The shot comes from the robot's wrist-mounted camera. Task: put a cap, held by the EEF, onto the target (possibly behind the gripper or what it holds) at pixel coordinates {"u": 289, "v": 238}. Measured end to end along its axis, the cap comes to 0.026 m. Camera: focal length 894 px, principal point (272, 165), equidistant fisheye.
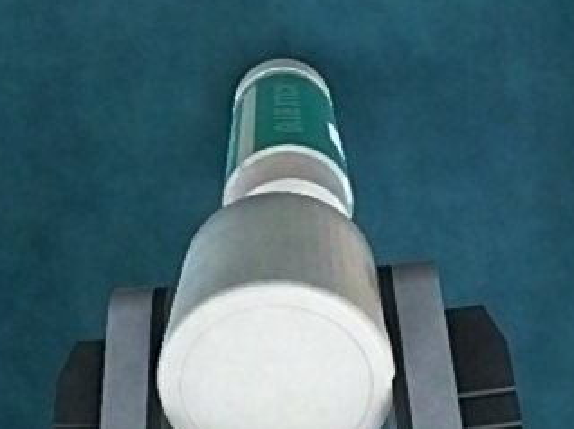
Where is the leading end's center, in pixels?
(279, 280)
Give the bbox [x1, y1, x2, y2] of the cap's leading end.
[183, 191, 375, 362]
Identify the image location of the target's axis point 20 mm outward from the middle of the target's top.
(291, 292)
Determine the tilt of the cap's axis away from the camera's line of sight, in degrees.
26°
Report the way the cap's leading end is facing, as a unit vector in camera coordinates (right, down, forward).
[0.02, -0.32, 0.95]
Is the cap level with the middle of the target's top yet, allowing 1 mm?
no
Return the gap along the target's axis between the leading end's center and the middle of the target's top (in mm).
37 mm
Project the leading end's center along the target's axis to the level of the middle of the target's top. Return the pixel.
(278, 181)
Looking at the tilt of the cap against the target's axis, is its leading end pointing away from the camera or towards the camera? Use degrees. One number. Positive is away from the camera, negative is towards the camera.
+1
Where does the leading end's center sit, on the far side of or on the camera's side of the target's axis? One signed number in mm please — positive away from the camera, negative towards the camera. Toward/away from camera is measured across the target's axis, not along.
-11
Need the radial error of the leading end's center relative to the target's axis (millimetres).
11 mm
